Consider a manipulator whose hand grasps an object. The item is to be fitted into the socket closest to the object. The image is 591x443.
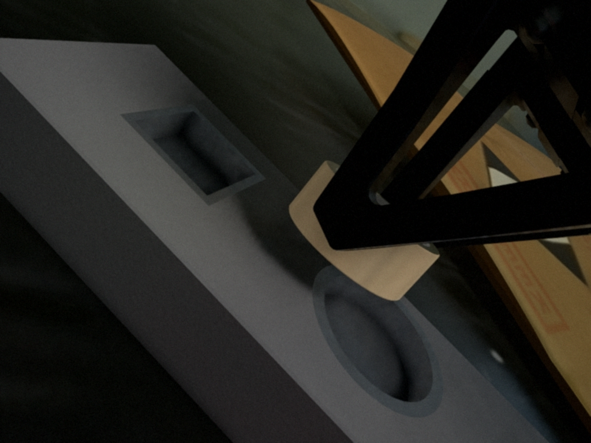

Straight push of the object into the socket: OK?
Not yet. Tilt the object's back end 6.9 deg toward the bottom of the picture and 12.7 deg to the near side, pivoting on its leading end. Shift the object 25.1 mm toward the bottom of the picture and 1.8 mm to the far side. Then slide it straight in.
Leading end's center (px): (344, 250)
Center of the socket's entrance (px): (380, 333)
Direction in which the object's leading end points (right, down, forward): [-0.61, 0.75, 0.24]
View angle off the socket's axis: 60.5 deg
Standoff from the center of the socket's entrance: 10.3 mm
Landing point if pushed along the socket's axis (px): (322, 271)
